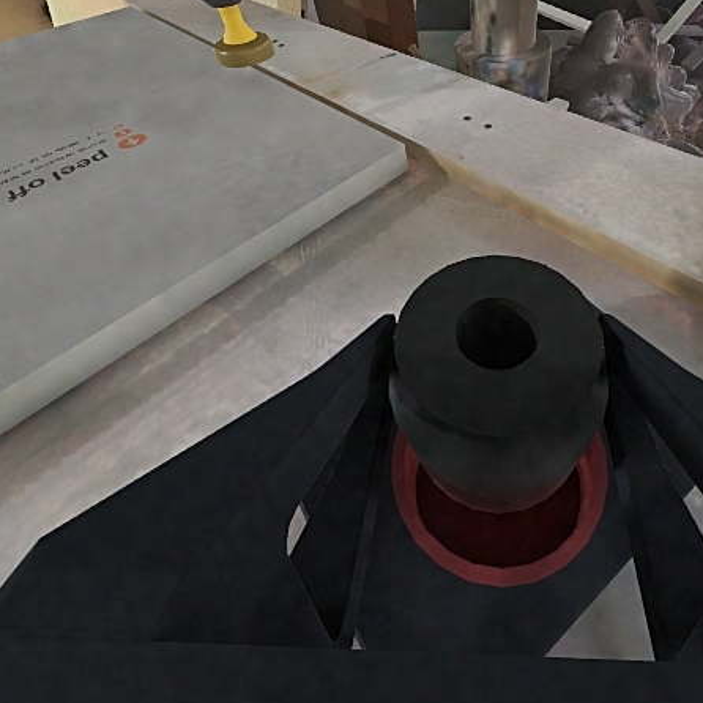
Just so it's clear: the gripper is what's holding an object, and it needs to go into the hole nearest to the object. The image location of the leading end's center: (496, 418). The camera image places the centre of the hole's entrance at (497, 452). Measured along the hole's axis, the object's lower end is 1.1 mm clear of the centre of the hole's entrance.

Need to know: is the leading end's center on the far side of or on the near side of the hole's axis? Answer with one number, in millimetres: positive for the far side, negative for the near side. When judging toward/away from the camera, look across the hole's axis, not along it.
9.1

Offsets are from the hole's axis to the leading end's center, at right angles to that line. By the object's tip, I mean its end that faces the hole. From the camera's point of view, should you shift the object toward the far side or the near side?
The near side
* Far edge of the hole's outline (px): (499, 367)
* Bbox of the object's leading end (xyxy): [413, 345, 581, 514]
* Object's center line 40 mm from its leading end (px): (496, 345)
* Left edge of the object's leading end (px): (413, 414)
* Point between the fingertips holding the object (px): (495, 332)
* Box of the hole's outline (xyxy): [404, 366, 594, 568]
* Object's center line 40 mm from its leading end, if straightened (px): (497, 345)
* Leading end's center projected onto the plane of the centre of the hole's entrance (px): (496, 420)
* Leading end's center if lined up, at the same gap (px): (497, 451)
